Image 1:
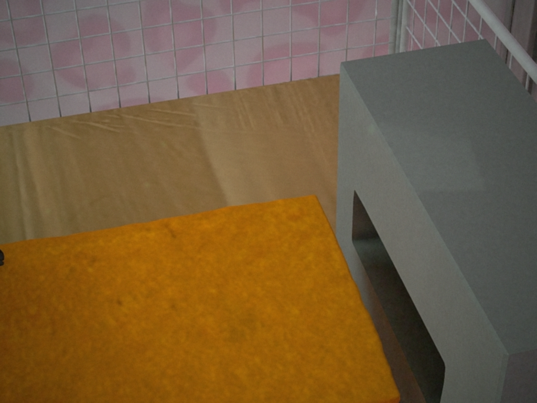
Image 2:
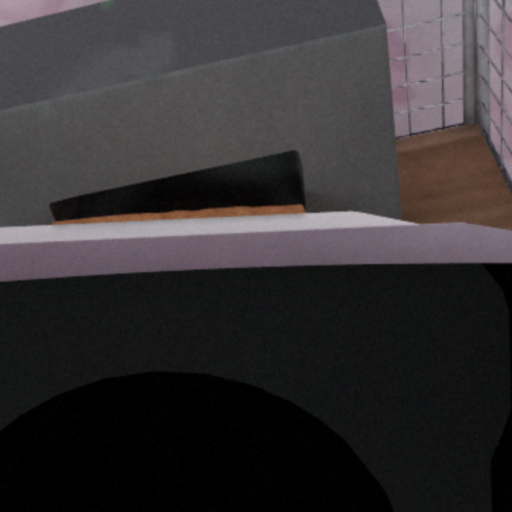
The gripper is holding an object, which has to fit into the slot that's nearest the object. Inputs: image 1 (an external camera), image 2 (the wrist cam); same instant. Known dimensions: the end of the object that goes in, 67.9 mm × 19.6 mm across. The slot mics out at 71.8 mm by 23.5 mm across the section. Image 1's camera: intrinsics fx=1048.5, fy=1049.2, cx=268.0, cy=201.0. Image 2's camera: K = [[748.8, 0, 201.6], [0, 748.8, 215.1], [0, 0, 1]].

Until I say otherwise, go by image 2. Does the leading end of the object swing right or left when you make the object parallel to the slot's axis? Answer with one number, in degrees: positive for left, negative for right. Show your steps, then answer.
Leading end at (178, 232)
10 mm back along its center line: (179, 257)
If it were straight, that would be at (179, 259)
The difference has a component of 0.8 px right
At about 3.79 px/mm, that's 0.8 / 3.79 = 0.2 mm
Its rear end leans asin(0.2 / 10) = 1° that way, so its leading end points left
Answer: -1
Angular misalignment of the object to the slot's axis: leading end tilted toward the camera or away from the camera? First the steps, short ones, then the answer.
Leading end at (178, 232)
10 mm back along its center line: (179, 257)
If it were straight, that would be at (179, 259)
The difference has a component of 1.7 px toward the camera
At about 2.57 px/mm, that's 1.7 / 2.57 = 0.7 mm
Its rear end leans asin(0.7 / 10) = 4° that way, so its leading end points away from the camera
Answer: Away
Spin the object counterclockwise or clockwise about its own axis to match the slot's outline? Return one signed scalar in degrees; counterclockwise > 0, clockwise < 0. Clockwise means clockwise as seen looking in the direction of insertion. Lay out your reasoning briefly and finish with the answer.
Across its leading end, its midline runs from (57, 238) to (300, 225)
Matched to the slot, that would run from (63, 257) to (298, 206)
So it's rolled about 12° clockwise
Answer: 12
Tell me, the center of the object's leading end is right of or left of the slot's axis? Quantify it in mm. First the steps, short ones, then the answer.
Leading end at (178, 232), slot at (179, 206)
Gap along the axis ≈ 10.4 mm
Pushed straight in, it lands at (178, 206)
Its miss has a component of 0.9 px left
Scale that way ≈ 3.53 px/mm
Offset = 0.9 / 3.53 = 0.3 mm
Answer: 0.3 mm left
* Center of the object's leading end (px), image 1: (356, 304)
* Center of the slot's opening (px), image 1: (393, 298)
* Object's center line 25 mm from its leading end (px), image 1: (268, 321)
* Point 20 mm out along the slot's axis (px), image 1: (322, 312)
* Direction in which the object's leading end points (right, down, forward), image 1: [0.96, -0.16, 0.24]
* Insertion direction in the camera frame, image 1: [0.97, -0.18, 0.18]
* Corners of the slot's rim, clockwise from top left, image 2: (44, 200), (298, 149), (310, 210), (74, 255)
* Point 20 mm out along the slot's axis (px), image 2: (180, 258)
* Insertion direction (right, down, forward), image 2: [-0.03, -0.70, 0.72]
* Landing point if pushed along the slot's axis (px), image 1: (392, 297)
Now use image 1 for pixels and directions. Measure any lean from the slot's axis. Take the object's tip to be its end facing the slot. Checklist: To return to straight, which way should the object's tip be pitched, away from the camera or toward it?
The tip should be pitched 4° toward the camera.
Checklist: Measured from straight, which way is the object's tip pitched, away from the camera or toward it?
The tip is pitched 4° away from the camera.
